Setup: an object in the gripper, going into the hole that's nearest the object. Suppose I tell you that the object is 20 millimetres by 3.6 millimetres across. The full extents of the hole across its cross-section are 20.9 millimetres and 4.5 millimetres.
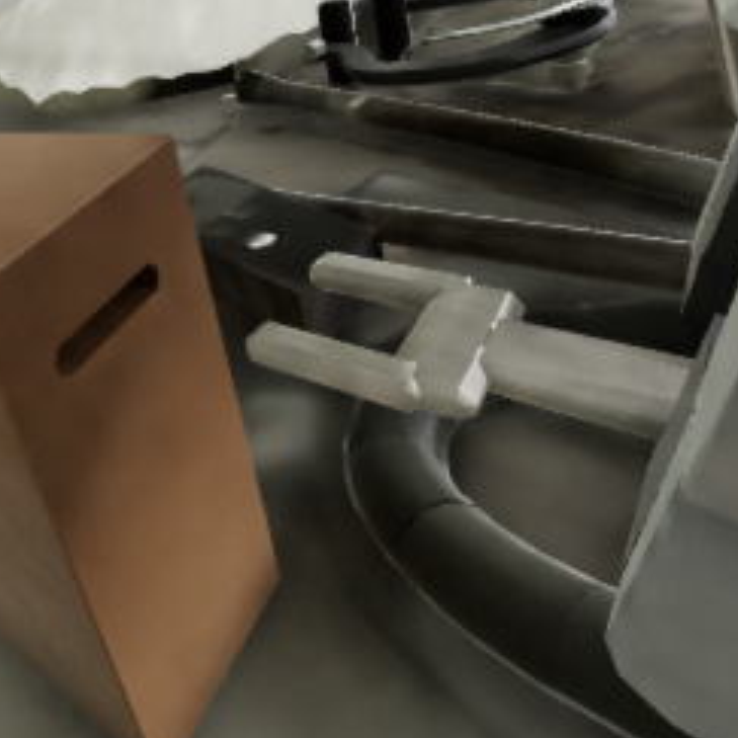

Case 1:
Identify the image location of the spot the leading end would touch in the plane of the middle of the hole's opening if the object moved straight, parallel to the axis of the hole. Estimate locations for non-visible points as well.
(152, 274)

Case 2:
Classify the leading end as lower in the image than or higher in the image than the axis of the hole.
higher

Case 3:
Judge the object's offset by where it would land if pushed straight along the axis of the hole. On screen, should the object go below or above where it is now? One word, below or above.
below

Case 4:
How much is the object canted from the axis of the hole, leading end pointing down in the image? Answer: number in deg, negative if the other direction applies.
-2

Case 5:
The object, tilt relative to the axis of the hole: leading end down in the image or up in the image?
up

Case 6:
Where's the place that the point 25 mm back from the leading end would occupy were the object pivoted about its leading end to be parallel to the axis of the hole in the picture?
(585, 362)

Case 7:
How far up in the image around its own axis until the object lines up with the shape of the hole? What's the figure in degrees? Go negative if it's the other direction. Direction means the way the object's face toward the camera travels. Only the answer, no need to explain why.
-3

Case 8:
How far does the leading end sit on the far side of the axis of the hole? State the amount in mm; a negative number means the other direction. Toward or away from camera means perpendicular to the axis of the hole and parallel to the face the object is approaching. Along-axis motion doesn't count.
6.6

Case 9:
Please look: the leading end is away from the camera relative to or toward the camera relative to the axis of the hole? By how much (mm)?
away, 6.6 mm

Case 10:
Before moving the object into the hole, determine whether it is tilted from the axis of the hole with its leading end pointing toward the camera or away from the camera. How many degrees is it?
toward, 2°

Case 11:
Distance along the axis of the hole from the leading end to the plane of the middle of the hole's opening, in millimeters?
17.9 mm

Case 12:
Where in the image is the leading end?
(285, 301)

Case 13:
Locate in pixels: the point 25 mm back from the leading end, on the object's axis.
(584, 376)
